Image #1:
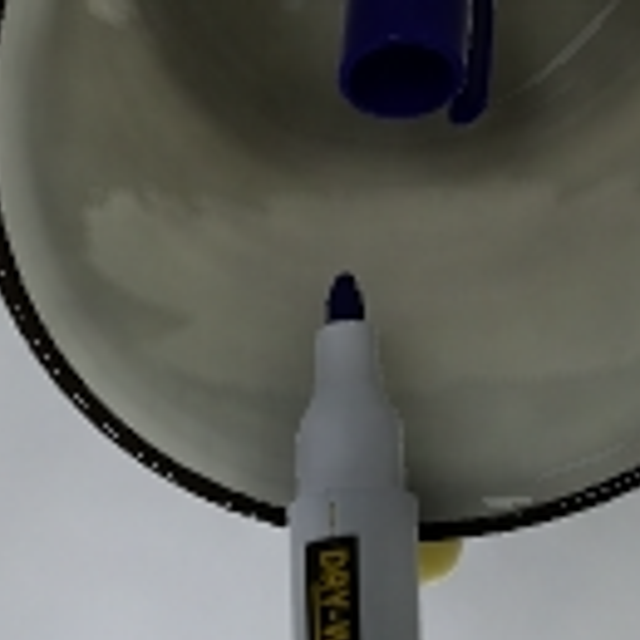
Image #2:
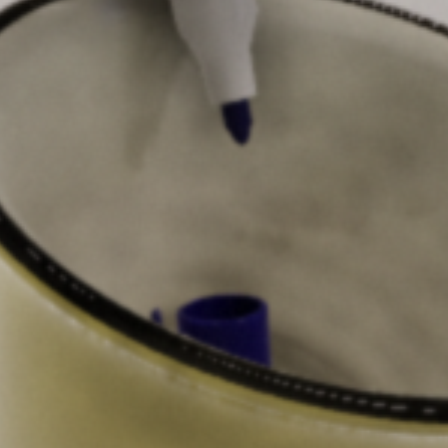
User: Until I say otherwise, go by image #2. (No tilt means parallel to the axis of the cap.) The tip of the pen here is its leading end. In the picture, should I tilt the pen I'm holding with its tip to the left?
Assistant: Yes
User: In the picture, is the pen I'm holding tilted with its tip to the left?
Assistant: No
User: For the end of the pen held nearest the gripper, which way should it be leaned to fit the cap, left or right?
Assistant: right
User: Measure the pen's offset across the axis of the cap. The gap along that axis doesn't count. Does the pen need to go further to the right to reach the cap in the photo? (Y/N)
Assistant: N
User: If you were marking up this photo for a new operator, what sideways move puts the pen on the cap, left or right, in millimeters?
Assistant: Left, 5.7 mm
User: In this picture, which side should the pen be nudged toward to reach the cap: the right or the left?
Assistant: It should be nudged toward the left.
